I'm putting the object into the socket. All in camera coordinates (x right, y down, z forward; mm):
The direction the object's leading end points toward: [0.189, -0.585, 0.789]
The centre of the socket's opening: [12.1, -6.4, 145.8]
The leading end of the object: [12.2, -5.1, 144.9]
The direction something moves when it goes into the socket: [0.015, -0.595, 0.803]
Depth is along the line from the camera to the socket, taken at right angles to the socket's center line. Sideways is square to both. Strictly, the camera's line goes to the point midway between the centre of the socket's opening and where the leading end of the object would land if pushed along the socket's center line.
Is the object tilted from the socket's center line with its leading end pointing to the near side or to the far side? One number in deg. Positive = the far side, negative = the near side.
1
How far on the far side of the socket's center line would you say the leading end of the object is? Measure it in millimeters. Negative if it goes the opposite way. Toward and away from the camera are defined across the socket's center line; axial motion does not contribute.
0.5
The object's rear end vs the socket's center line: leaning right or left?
left
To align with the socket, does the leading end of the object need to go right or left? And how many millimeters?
0.1 mm left
